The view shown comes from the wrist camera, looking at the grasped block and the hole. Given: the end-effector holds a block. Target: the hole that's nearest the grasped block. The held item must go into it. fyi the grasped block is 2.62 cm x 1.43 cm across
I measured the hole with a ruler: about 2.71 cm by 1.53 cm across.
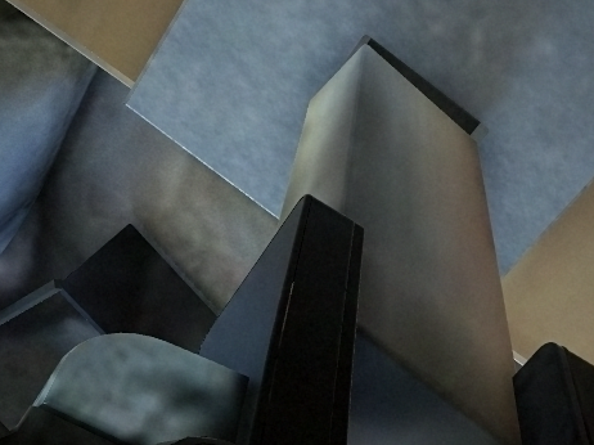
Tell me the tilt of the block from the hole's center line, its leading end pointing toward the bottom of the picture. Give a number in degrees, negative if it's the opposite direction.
-6

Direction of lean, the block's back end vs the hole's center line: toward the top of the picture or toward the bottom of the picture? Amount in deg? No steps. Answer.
Down, 6°

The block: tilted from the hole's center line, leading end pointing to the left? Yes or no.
Yes

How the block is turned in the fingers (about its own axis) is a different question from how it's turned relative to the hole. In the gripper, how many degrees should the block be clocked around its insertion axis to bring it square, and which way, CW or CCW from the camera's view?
9° CCW

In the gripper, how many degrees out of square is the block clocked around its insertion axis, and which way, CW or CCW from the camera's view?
9° CW

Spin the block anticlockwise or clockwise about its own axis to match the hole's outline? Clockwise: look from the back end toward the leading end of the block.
Anticlockwise

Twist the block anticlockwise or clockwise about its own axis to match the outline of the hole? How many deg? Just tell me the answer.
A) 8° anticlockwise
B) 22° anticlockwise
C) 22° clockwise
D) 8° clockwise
A
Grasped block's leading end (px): (394, 122)
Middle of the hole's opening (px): (402, 115)
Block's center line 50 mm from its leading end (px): (389, 283)
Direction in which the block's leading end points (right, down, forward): [0.02, -0.47, 0.88]
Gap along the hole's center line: 5.5 mm
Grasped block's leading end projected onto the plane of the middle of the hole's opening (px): (400, 113)
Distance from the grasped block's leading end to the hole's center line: 0.5 mm
